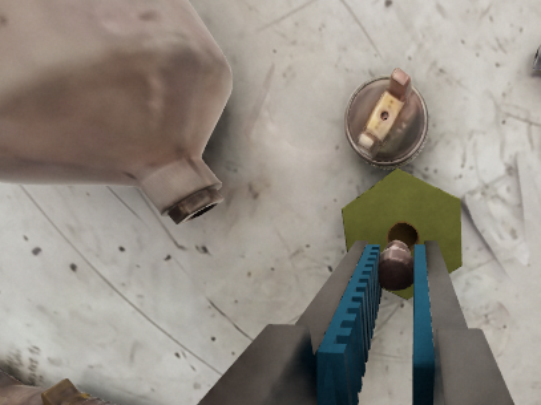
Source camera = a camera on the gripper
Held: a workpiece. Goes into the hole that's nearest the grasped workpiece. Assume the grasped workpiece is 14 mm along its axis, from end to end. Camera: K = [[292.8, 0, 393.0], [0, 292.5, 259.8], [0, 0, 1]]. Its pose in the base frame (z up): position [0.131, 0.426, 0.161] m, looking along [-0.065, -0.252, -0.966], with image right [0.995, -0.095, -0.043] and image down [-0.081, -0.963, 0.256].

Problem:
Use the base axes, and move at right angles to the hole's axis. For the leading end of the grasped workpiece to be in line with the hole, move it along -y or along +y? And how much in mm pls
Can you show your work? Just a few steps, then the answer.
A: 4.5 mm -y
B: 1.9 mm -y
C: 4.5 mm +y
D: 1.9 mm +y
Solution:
Move right ≈ 1.4 mm, along [1.00, -0.10, 0.00]
Move down in the image ≈ 1.8 mm, along [-0.10, -1.00, 0.00]
y: 1.4 × -0.1 + 1.8 × -1.0 = -1.9 mm
=> B
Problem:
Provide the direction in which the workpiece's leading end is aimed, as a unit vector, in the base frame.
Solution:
[0.05, 0.31, -0.95]
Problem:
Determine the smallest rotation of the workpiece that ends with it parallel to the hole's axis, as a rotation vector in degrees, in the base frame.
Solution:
[-18, 3, 0]
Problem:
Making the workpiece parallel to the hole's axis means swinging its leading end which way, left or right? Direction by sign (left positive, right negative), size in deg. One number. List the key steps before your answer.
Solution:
Leading end at (397,249)
10 mm back along its center line: (395,267)
If it were straight, that would be at (396,257)
The difference has a component of 0.6 px left
At about 3.5 px/mm, that's 0.6 / 3.5 = 0.2 mm
Its tail end leans asin(0.2 / 10) = 1° that way, so its leading end points right
=> 1
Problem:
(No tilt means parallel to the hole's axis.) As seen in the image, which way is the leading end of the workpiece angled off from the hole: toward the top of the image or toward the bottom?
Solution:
top
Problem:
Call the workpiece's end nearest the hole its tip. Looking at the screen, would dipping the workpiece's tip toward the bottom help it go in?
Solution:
Yes
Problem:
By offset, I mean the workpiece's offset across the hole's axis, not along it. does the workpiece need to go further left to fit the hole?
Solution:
no
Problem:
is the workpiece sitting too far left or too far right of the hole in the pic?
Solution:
too far left
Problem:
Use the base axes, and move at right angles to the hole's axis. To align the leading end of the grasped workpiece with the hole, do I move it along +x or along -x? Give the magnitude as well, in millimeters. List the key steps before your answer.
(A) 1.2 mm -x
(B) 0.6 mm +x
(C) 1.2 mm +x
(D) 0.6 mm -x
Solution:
Move right ≈ 1.4 mm, along [1.00, -0.10, 0.00]
Move down in the image ≈ 1.8 mm, along [-0.10, -1.00, 0.00]
x: 1.4 × 1.0 + 1.8 × -0.1 = 1.2 mm
=> C
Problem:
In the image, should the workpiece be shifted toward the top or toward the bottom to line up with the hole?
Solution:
Toward the bottom
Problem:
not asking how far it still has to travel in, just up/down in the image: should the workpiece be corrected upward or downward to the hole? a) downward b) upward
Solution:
a
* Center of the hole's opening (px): (402,238)
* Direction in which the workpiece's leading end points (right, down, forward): [0.06, -0.54, 0.84]
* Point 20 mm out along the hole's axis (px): (402,248)
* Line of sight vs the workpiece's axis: 31 degrees
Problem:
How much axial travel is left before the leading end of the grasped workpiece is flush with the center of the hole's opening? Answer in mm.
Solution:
Can't tell exactly when looking along the axis: roughly 20 to 33 mm. A side view would settle it.
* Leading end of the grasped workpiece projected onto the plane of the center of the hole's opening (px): (399,233)
